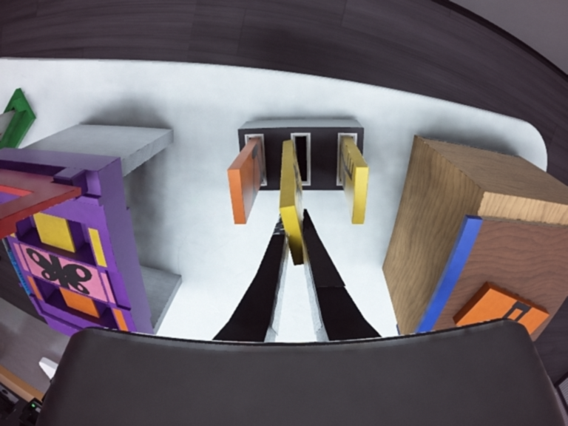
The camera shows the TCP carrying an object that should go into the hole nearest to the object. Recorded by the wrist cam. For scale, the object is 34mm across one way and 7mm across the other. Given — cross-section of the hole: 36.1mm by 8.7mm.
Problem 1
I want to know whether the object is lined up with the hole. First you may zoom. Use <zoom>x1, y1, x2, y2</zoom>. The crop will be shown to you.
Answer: <zoom>220, 70, 410, 260</zoom>
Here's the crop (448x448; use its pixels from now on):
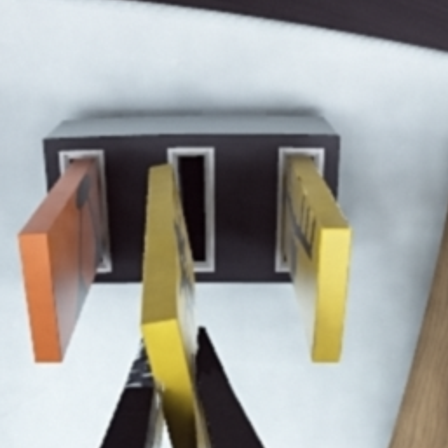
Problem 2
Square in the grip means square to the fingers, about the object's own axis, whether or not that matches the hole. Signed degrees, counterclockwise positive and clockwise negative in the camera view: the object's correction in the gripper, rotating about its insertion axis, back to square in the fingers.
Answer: -10.2°
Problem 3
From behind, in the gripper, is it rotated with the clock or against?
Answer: against
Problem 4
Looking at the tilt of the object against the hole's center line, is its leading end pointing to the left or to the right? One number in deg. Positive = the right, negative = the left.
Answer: -3.9
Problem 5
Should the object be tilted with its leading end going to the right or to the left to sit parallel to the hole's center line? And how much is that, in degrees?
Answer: right, 3.9 degrees
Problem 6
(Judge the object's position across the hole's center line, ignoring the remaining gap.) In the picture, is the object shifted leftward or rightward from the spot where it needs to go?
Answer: It's shifted leftward.
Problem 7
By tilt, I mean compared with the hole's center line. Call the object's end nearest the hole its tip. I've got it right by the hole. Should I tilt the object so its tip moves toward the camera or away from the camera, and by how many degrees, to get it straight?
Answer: Tip away from the camera, 3.1°
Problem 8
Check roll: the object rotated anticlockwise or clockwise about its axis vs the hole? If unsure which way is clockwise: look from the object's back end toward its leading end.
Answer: anticlockwise
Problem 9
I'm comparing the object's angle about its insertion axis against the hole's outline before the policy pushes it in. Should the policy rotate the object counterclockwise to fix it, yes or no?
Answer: No.
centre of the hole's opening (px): (192, 211)
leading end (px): (171, 215)
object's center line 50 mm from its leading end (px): (173, 292)
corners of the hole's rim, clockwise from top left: (173, 153), (207, 153), (209, 266), (177, 266)
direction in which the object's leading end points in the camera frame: [0.02, -0.53, 0.85]
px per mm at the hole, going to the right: 3.2
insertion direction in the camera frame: [0.08, -0.48, 0.88]
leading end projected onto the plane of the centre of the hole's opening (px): (172, 211)
